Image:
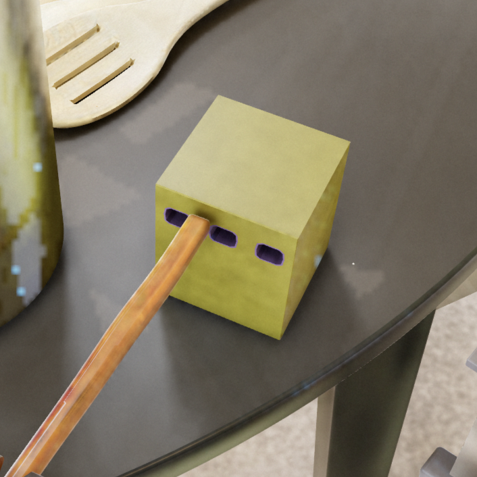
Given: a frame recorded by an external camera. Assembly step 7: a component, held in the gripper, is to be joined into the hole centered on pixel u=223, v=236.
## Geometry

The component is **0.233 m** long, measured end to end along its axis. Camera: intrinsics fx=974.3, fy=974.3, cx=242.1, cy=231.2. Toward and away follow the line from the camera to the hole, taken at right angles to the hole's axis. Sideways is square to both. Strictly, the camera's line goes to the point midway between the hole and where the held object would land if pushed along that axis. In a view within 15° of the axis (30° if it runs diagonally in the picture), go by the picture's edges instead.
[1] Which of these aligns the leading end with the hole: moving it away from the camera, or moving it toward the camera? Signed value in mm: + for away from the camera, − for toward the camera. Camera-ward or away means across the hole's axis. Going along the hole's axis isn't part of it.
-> 3.7
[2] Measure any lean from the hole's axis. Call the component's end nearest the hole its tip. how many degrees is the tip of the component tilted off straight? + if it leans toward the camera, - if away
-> -6°
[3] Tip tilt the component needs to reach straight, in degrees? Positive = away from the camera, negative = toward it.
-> -6°
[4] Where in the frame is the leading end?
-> (200, 221)
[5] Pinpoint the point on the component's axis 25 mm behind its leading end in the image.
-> (171, 263)
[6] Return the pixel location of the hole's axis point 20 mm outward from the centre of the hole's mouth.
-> (200, 273)
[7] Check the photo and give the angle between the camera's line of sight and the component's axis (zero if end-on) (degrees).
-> 47
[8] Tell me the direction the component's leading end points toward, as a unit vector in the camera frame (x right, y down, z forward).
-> [0.38, -0.62, 0.69]
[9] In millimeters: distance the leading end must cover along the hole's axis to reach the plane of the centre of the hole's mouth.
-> 2.5 mm
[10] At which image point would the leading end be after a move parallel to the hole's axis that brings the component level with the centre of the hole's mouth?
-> (203, 217)
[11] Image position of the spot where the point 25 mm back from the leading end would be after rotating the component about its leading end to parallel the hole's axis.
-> (170, 268)
